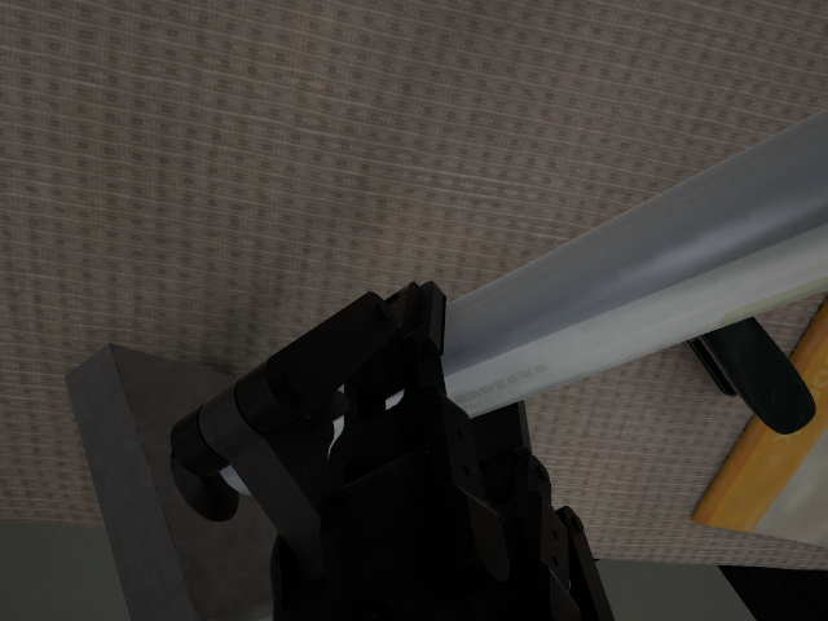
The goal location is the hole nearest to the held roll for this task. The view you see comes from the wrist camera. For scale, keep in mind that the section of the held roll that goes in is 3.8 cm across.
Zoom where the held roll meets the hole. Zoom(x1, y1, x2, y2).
zoom(150, 400, 320, 570)
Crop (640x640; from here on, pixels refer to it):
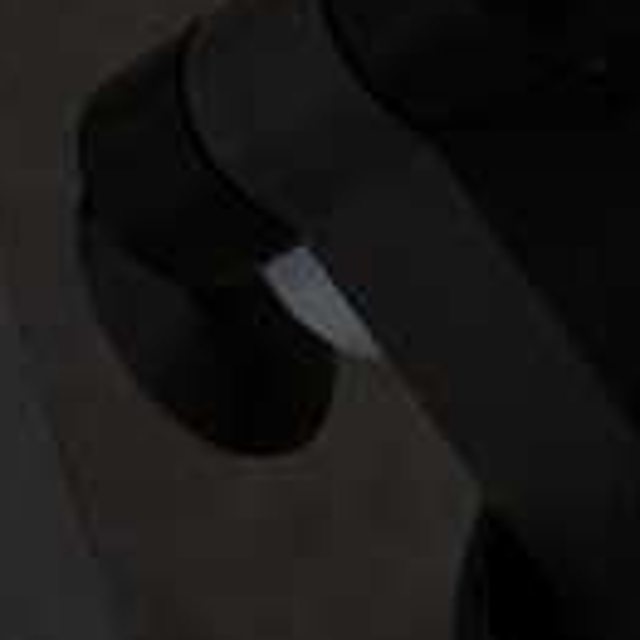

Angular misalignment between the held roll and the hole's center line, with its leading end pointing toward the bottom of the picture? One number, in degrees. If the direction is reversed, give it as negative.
-7

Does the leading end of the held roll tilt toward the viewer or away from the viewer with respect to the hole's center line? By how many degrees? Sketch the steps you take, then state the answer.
If it were straight, the held roll would be seen about 61° from end-on
It's seen about 38° from end-on
Its back end leans 61 - 38 = 23° toward the viewer, so its leading end points away from the viewer
Answer: 23° away

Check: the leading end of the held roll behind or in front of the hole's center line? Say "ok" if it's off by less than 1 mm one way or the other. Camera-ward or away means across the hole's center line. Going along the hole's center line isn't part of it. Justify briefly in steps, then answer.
Leading end at (377, 194), hole at (212, 295)
Gap along the axis ≈ 17.8 mm
Pushed straight in, it lands at (260, 275)
Its miss has a component of 50.9 px away from the viewer
Scale that way ≈ 5.1 px/mm
Offset = 50.9 / 5.1 = 10.0 mm
Answer: Behind

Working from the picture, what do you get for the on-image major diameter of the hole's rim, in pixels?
350

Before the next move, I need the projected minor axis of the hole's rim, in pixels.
207

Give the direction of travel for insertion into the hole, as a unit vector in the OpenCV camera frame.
[-0.81, 0.57, 0.16]

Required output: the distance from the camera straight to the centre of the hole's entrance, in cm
27.7 cm

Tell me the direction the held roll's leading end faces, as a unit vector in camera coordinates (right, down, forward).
[-0.75, 0.39, 0.54]

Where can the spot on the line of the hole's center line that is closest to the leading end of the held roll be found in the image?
(334, 212)

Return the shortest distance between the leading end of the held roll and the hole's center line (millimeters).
10.0
